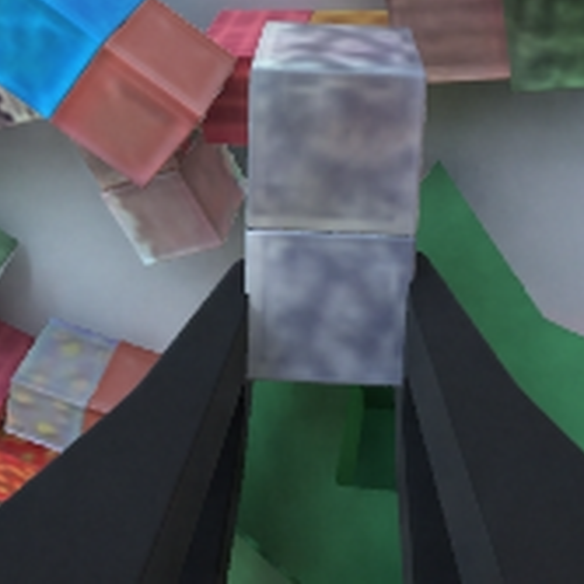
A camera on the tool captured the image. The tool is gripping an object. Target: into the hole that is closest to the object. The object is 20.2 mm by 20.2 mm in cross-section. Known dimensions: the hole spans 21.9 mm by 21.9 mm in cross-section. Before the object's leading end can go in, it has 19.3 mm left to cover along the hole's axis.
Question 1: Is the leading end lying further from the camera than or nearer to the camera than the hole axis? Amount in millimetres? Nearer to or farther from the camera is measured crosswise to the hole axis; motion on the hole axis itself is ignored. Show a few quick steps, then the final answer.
Leading end at (325, 331), hole at (420, 418)
Gap along the axis ≈ 19.3 mm
Pushed straight in, it lands at (340, 434)
Its miss has a component of 6.6 px nearer to the camera
Scale that way ≈ 6.4 px/mm
Offset = 6.6 / 6.4 = 1.0 mm
So: 1.0 mm nearer
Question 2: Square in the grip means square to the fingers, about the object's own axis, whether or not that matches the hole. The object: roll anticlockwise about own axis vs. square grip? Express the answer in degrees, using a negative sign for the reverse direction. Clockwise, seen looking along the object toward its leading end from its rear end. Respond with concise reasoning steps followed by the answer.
Across its leading end, its midline runs from (250, 328) to (400, 335)
Square in the fingers, that would run from (250, 327) to (400, 336)
So it's rolled about 1° anticlockwise
So: 1
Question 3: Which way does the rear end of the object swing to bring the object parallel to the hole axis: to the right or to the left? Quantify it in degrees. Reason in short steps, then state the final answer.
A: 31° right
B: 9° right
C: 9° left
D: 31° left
Leading end at (325, 331)
30 mm back along its center line: (335, 121)
If it were straight, that would be at (298, 143)
The difference has a component of 37.3 px to the right
At about 8.04 px/mm, that's 37.3 / 8.04 = 4.6 mm
Its rear end leans asin(4.6 / 30) = 9° that way, so its leading end points to the left
So: C
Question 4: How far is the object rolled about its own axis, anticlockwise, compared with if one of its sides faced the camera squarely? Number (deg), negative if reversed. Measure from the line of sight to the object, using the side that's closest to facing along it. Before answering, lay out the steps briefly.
Across its leading end, its midline runs from (250, 328) to (400, 335)
Square to the camera, that would run from (250, 327) to (400, 336)
So it's rolled about 1° anticlockwise
So: 1
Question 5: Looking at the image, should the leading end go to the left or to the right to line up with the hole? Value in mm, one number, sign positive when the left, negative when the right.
-11.8
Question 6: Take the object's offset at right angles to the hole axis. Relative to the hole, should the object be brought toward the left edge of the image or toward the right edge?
It should be brought toward the right edge.
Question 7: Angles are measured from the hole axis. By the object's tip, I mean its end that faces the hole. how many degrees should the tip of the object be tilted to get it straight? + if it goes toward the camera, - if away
-10°
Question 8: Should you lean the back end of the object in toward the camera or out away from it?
toward
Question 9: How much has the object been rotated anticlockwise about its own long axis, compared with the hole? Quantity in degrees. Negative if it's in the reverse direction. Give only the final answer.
10
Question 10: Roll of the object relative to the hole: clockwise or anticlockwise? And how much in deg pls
10° anticlockwise
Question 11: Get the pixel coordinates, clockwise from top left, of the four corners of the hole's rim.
(356, 350), (496, 360), (500, 502), (334, 485)
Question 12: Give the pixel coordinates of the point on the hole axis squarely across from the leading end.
(411, 315)
